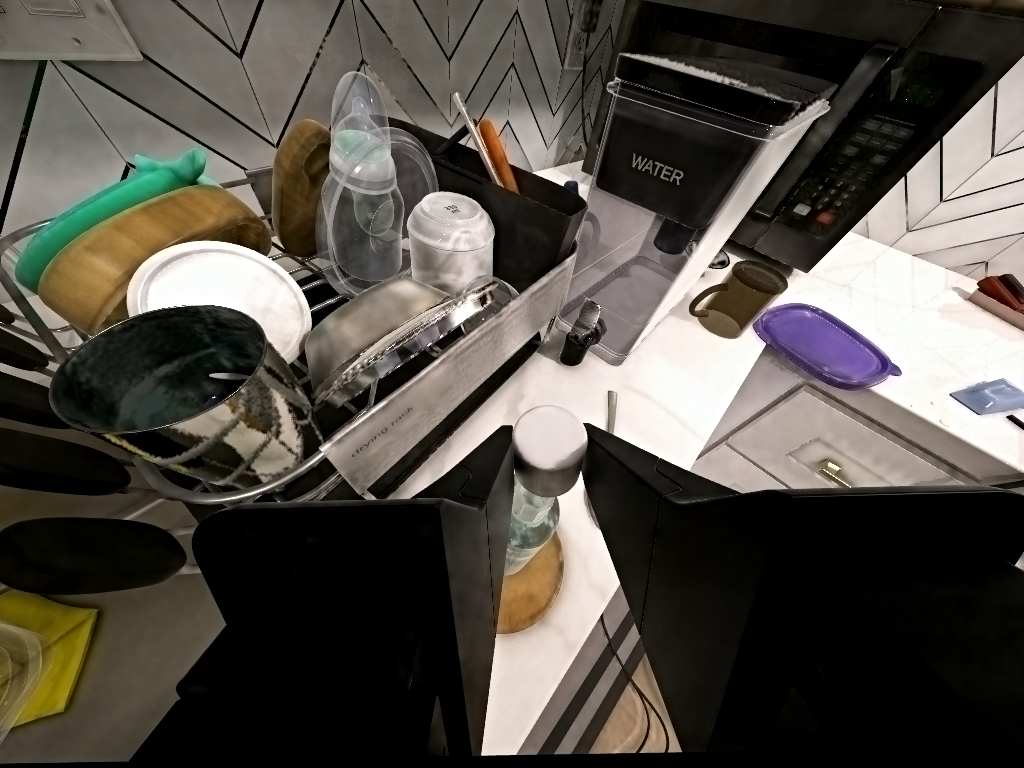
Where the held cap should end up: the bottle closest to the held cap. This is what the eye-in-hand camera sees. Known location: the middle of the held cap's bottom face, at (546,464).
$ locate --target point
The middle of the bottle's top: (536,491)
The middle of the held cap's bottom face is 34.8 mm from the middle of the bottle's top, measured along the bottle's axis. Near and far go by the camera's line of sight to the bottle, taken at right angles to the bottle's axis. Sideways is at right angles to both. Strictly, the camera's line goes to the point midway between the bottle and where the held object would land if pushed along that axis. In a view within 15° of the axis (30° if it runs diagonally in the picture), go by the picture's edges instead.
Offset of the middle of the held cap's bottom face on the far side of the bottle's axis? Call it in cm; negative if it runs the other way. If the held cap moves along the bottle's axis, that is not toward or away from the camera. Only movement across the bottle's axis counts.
-0.4
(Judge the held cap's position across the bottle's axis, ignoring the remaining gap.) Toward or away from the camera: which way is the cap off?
Toward the camera
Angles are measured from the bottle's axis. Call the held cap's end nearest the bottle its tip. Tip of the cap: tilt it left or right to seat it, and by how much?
Left by 9°
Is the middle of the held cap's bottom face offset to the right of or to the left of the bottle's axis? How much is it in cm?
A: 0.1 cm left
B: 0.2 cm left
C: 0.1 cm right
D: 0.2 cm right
B
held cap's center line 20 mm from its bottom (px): (549,436)
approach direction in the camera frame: [-0.12, 0.61, 0.79]
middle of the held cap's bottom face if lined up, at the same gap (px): (555,458)
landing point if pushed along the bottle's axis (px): (529,496)
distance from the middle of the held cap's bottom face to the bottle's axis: 0.4 cm
